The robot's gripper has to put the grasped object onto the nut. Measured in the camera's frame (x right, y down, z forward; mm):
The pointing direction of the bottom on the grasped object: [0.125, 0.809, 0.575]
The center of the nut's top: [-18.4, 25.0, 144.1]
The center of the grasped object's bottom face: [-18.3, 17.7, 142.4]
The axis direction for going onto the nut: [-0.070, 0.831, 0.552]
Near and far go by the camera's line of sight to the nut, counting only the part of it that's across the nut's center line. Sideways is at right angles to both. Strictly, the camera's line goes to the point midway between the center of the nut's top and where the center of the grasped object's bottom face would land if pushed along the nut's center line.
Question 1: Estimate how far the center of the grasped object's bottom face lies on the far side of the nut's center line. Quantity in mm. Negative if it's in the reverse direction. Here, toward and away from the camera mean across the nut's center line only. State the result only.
+2.6
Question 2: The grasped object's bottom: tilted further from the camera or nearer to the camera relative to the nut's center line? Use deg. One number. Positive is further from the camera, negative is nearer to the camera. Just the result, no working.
+1
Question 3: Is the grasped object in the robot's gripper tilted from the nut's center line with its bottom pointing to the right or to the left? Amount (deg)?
Right, 11°
